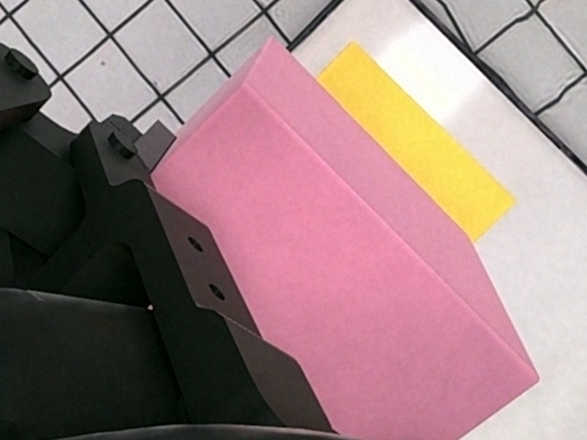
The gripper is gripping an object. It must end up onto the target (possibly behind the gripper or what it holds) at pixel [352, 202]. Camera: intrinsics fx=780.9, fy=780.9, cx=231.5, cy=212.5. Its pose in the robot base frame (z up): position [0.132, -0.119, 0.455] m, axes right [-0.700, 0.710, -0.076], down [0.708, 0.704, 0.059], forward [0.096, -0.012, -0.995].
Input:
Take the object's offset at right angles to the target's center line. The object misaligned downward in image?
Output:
Yes

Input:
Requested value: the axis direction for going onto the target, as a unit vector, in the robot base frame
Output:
[0.00, 0.00, -1.00]

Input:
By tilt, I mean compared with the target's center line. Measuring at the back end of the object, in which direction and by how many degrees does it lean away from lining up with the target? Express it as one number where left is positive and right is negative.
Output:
+2°

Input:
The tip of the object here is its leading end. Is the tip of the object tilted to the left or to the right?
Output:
The tip is tilted to the right.

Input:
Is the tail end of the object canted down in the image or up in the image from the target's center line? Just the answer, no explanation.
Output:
down

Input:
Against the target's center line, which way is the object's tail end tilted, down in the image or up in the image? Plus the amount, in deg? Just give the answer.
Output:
down, 15 degrees

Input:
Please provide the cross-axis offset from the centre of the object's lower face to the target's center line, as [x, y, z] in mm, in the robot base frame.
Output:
[-20.8, 13.3, 0.0]

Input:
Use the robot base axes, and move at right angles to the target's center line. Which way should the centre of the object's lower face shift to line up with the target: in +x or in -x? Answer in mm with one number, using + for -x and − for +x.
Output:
20.8

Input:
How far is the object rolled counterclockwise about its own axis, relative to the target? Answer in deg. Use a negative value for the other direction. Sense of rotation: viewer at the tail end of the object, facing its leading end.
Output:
-1

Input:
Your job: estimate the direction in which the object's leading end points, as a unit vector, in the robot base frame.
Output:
[-0.22, -0.16, -0.96]

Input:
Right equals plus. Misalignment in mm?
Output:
-24.0 mm

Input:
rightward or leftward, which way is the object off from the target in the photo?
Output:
leftward
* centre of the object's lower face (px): (271, 231)
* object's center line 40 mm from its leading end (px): (258, 297)
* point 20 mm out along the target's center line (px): (358, 205)
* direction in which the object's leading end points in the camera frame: [0.11, -0.32, 0.94]
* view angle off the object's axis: 20 degrees

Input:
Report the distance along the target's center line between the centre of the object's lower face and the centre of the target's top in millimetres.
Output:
Hard to tell when looking along the axis: roughly 35 to 60 mm. A side view would settle it.
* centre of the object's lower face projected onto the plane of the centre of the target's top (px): (274, 219)
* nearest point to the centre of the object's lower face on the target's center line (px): (366, 210)
